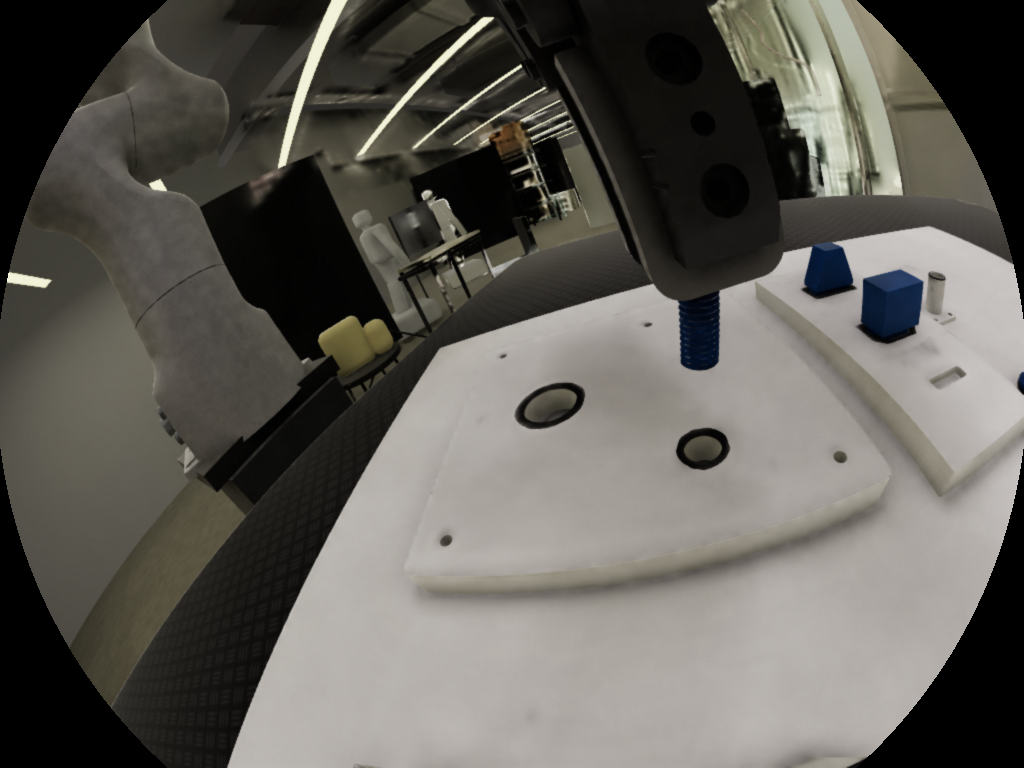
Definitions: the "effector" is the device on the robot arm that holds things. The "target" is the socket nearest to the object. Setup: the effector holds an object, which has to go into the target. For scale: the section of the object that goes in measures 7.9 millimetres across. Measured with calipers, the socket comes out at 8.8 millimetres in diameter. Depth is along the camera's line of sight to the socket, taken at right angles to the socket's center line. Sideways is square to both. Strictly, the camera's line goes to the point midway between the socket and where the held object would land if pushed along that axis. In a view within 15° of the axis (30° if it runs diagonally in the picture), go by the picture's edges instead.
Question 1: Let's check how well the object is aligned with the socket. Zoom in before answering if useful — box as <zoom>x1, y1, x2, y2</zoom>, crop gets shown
<zoom>590, 260, 820, 490</zoom>
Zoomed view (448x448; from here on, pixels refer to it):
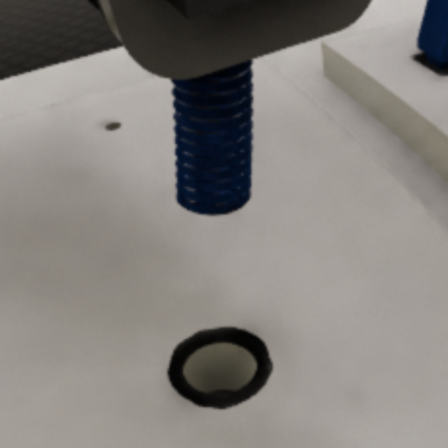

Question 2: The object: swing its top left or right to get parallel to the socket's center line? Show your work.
Leading end at [213, 195]
10 mm back along its center line: [212, 104]
If it were straight, that would be at [201, 106]
The difference has a component of 11.9 px right
At about 10.15 px/mm, that's 11.9 / 10.15 = 1.2 mm
Its top leans asin(1.2 / 10) = 7° that way, so its leading end points left
=> left

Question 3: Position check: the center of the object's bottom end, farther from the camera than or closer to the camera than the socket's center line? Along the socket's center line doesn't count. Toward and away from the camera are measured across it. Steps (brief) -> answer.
Leading end at [213, 195], socket at [219, 365]
Gap along the axis ≈ 20.7 mm
Pushed straight in, it lands at [224, 343]
Its miss has a component of 21.4 px farther from the camera
Scale that way ≈ 6.05 px/mm
Offset = 21.4 / 6.05 = 3.5 mm
=> farther
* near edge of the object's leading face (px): [216, 216]
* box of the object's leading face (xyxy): [176, 175, 250, 216]
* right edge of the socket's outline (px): [257, 362]
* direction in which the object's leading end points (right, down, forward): [0.26, 0.82, 0.51]
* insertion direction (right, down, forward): [0.37, 0.81, 0.47]
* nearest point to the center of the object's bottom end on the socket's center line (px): [208, 215]
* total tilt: 7 deg
